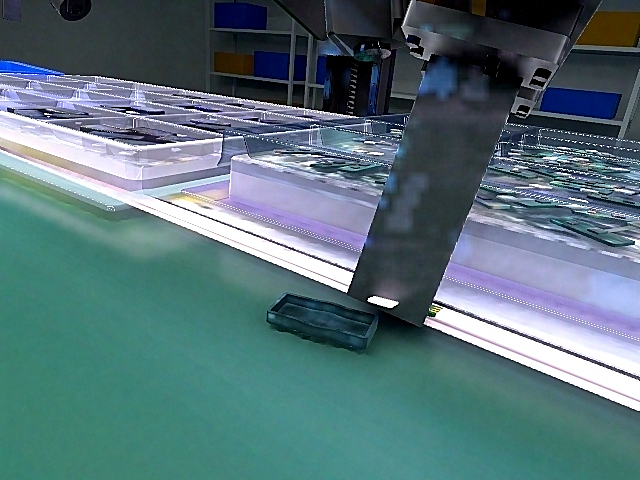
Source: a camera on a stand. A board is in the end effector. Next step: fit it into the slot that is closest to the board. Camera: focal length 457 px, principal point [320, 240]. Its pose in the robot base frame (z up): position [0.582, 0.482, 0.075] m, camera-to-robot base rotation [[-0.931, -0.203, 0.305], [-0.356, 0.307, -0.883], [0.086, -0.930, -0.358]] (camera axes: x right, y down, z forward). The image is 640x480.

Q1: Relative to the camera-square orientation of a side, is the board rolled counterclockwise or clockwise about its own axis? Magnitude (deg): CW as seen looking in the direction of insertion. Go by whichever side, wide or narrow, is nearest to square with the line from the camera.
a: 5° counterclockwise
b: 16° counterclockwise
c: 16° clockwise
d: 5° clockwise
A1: c

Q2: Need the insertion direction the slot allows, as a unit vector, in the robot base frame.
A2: [0.00, 0.00, -1.00]

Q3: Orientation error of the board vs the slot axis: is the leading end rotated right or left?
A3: Left

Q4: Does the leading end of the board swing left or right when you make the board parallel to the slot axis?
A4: Right

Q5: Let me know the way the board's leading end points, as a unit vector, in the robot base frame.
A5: [0.00, 0.23, -0.97]

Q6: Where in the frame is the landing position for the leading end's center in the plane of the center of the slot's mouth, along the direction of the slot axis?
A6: [395, 307]

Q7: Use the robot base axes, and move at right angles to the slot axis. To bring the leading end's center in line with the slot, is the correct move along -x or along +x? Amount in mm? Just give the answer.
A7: +x, 20.0 mm

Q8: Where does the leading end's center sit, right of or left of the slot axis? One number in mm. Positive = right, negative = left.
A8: 22.9

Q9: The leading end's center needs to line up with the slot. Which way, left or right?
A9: Left

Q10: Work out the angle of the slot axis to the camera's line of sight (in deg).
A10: 60°

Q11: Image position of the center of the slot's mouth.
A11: [323, 313]

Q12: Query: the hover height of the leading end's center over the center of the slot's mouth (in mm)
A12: 2.0 mm

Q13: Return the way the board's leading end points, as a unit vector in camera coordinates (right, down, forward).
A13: [-0.17, 0.98, 0.14]

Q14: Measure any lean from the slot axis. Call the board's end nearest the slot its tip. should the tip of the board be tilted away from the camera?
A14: yes

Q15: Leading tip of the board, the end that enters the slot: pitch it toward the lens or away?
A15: Away

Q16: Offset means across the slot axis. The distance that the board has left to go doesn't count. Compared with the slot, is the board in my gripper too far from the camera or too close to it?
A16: It's too far from the camera.

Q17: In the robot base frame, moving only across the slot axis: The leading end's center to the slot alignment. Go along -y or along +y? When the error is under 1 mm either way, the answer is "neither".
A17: +y
